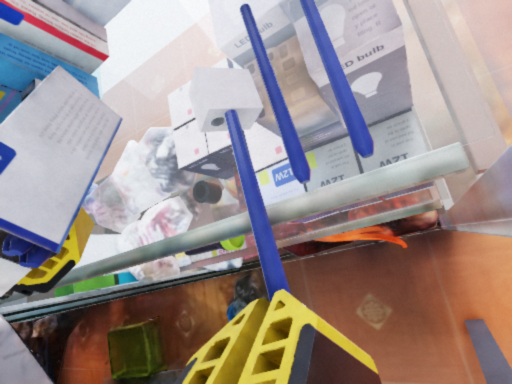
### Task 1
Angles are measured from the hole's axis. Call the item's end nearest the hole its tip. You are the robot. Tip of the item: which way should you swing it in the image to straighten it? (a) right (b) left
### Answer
b
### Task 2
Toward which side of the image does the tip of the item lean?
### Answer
Right
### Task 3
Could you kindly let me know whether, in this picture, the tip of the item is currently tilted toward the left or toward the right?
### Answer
The tip is tilted toward the right.
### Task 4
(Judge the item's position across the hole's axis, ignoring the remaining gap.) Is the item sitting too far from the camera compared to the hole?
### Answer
No
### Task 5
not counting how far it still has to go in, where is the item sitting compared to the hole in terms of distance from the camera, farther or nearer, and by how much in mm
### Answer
nearer, 6.6 mm
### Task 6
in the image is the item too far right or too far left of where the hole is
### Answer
too far right
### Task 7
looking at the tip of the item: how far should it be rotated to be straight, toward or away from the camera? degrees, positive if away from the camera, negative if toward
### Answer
-8°
